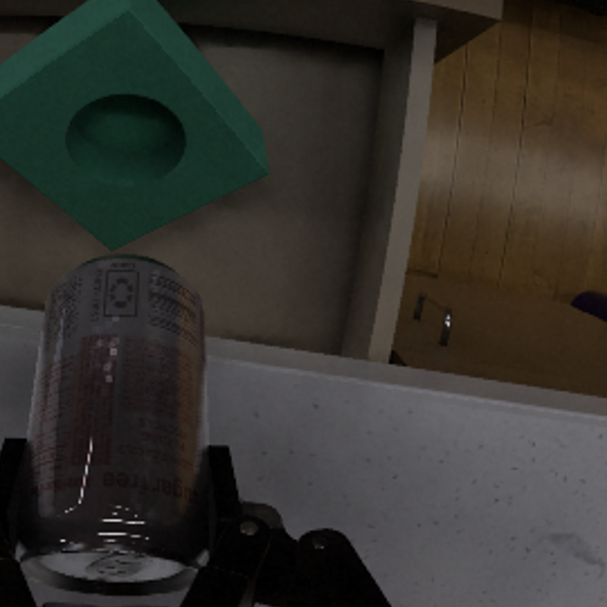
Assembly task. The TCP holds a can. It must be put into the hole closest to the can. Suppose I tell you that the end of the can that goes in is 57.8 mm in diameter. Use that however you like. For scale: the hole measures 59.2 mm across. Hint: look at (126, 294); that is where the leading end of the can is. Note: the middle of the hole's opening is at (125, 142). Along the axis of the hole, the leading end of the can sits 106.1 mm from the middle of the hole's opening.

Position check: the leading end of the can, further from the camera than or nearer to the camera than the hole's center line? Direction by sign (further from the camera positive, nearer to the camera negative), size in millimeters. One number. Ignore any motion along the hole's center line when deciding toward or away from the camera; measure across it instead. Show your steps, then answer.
Leading end at (126, 294), hole at (125, 142)
Gap along the axis ≈ 106.1 mm
Pushed straight in, it lands at (133, 118)
Its miss has a component of 24.1 px nearer to the camera
Scale that way ≈ 1.6 px/mm
Offset = 24.1 / 1.6 = 15.1 mm
Answer: -15.1
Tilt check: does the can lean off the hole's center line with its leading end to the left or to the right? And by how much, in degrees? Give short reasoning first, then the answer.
Leading end at (126, 294)
50 mm back along its center line: (119, 414)
If it were straight, that would be at (121, 415)
The difference has a component of 2.3 px to the left
At about 3.04 px/mm, that's 2.3 / 3.04 = 0.8 mm
Its tail end leans asin(0.8 / 50) = 1° that way, so its leading end points to the right
Answer: Right, 1°
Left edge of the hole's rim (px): (65, 140)
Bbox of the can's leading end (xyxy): [62, 252, 189, 331]
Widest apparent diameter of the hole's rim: 120 px
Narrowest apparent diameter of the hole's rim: 91 px
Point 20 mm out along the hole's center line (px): (124, 169)
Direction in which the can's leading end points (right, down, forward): [0.03, -0.82, 0.57]
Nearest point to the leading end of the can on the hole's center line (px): (116, 318)
